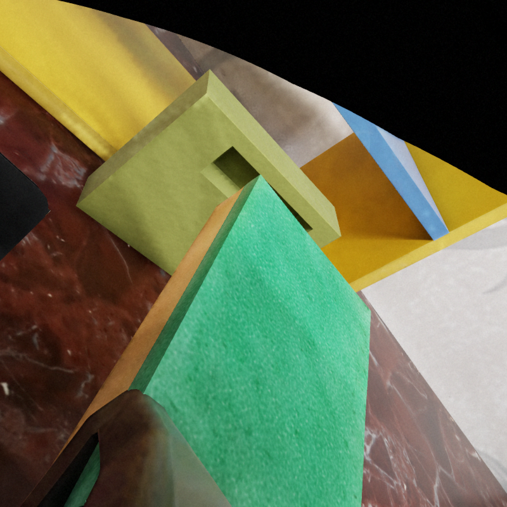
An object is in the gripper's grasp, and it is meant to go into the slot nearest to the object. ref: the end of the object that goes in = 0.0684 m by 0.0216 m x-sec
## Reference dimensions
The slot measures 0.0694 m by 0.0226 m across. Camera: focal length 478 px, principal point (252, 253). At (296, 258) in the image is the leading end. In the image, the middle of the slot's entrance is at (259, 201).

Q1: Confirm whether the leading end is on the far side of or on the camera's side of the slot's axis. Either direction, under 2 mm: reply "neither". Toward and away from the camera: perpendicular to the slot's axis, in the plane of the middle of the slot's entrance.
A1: Camera's side
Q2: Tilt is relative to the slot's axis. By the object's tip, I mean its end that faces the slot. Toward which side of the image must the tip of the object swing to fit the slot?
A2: Left
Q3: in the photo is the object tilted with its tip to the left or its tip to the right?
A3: right
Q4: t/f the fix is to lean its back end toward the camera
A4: false
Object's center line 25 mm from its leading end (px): (284, 301)
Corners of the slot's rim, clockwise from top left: (199, 171), (232, 146), (313, 228), (282, 248)
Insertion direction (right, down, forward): [-0.02, -0.67, 0.74]
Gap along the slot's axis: 79.6 mm
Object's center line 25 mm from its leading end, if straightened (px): (302, 309)
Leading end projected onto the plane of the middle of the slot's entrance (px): (282, 149)
